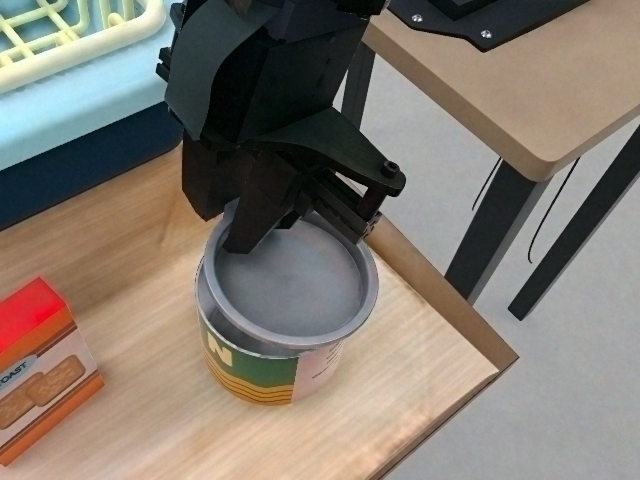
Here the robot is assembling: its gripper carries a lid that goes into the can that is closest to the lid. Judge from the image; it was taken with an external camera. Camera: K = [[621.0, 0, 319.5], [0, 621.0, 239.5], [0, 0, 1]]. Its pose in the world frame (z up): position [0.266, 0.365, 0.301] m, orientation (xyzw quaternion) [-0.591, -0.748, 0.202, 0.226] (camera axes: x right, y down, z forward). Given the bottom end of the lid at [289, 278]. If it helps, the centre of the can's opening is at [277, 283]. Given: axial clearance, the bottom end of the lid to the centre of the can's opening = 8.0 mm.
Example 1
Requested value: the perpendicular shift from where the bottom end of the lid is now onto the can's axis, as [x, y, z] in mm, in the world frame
[-1.6, -4.7, 0.0]
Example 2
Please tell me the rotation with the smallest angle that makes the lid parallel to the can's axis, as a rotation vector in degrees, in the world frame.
[8, 5, 0]
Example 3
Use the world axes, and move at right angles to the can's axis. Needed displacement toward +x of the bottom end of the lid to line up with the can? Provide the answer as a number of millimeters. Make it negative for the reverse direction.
-2
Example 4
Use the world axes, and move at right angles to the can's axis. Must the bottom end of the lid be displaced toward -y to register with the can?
yes
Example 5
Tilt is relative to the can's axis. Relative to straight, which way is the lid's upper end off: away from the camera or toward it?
Its upper end is off away from the camera.
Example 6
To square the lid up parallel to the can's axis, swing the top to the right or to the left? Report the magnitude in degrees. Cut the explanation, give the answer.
9° left
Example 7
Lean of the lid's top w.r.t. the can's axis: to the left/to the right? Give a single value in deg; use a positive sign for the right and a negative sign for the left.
9
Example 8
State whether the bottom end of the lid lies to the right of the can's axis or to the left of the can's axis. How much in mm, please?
4 mm right
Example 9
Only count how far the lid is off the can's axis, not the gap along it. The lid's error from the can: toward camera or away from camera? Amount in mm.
Toward camera, 2 mm.
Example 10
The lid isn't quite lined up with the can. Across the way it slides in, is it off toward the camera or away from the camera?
toward
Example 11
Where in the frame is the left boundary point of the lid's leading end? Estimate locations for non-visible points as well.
[213, 264]
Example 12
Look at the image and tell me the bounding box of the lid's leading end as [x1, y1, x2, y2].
[212, 219, 361, 346]
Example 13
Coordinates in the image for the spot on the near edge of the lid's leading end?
[283, 346]
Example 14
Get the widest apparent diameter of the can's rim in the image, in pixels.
156
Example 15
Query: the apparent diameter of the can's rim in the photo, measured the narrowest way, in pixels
133
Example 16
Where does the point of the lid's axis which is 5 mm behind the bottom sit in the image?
[291, 271]
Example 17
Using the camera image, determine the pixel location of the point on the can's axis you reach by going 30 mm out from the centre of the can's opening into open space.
[280, 240]
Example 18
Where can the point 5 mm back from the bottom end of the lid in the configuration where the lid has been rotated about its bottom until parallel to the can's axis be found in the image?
[289, 272]
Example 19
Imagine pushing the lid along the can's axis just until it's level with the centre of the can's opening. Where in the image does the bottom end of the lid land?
[287, 289]
